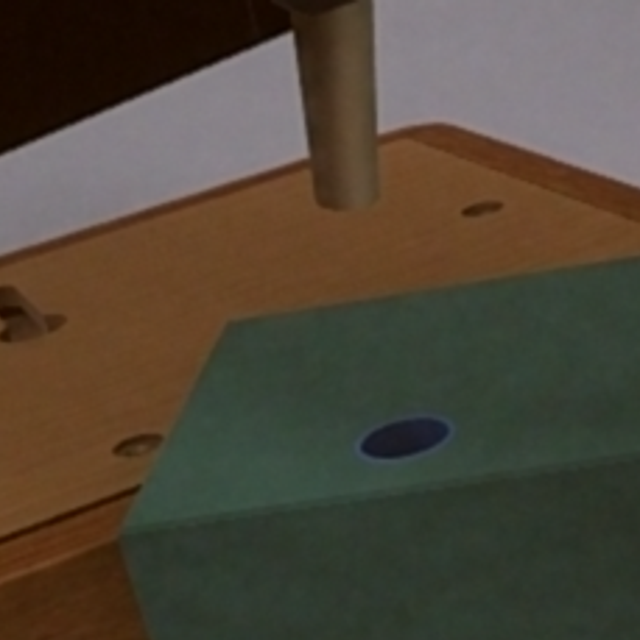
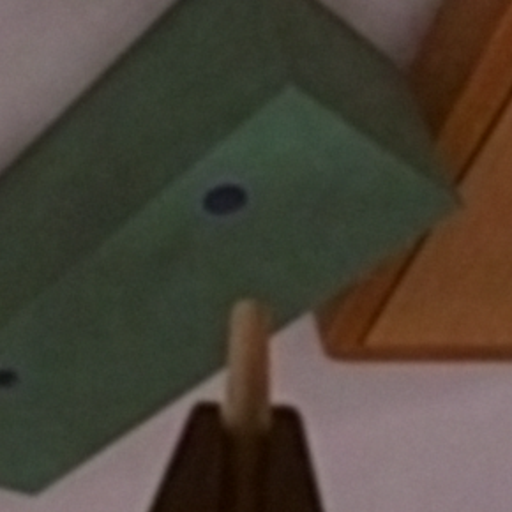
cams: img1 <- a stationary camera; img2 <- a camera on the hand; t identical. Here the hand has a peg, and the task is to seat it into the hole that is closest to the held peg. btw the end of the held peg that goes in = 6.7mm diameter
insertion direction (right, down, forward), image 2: [-0.14, -0.69, 0.71]
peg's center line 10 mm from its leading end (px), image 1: (337, 73)
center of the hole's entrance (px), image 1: (404, 438)
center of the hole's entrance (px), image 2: (225, 200)
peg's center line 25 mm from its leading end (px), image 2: (244, 488)
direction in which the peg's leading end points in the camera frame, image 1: [0.02, 0.82, 0.57]
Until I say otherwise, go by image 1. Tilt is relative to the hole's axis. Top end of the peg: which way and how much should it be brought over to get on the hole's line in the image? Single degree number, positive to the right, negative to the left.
-8.0°
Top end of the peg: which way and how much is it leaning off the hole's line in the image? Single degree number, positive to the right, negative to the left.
8.0°
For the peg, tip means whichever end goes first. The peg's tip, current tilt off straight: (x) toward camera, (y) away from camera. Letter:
y
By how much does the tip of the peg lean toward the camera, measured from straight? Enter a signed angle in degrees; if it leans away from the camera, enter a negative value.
-9.5°
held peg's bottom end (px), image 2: (251, 310)
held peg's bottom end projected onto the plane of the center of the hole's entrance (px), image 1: (404, 436)
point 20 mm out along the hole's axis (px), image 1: (349, 208)
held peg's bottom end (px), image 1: (347, 196)
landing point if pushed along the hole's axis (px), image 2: (226, 200)
